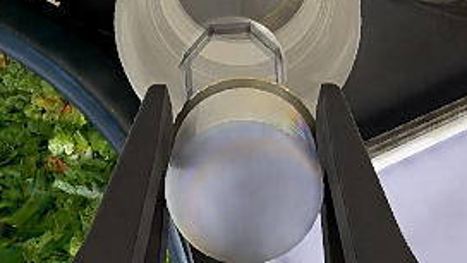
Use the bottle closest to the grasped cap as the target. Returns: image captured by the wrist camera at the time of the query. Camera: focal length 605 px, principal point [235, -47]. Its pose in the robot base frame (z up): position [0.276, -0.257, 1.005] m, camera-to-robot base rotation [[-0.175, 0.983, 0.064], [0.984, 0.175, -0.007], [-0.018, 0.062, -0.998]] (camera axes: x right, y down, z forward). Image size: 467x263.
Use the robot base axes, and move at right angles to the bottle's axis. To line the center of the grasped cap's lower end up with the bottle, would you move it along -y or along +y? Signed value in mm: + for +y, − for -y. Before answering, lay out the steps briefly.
Move right ≈ -3.3 mm, along [-0.14, 0.99, 0.00]
Move to the far side ≈ -11.2 mm, along [0.99, 0.14, 0.00]
y: -3.3 × 0.99 + -11.2 × 0.14 = -4.8 mm
=> -4.8

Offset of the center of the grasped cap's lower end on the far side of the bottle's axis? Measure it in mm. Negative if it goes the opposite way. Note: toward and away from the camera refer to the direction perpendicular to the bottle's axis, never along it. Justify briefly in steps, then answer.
Leading end at [244, 149], bottle at [231, 86]
Gap along the axis ≈ 9.0 mm
Pushed straight on, it lands at [244, 134]
Its miss has a component of 48.0 px to the far side
Scale that way ≈ 4.3 px/mm
Offset = 48.0 / 4.3 = 11.2 mm
=> 11.2

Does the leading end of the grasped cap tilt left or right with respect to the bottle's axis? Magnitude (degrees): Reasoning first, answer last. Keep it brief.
Leading end at [244, 149]
10 mm back along its center line: [244, 172]
If it were straight, that would be at [244, 169]
The difference has a component of 0.1 px left
At about 5.06 px/mm, that's 0.1 / 5.06 = 0.0 mm
Its rear end leans asin(0.0 / 10) = 0° that way
=> 0 degrees

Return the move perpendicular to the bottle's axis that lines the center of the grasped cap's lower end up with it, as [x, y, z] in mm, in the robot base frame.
[-10.6, -4.8, 0.0]

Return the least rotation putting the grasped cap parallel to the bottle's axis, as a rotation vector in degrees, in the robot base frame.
[0, -4, 0]

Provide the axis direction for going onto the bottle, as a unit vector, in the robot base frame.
[0.00, 0.00, -1.00]

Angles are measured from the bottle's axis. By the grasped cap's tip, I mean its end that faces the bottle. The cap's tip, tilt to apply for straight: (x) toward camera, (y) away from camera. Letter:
y

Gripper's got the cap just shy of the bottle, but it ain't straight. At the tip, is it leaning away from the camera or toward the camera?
Toward
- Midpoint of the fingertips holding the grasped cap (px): [243, 96]
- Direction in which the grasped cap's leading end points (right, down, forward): [0.02, -0.13, 0.99]
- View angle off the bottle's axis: 16 degrees
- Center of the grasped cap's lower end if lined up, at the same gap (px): [230, 97]
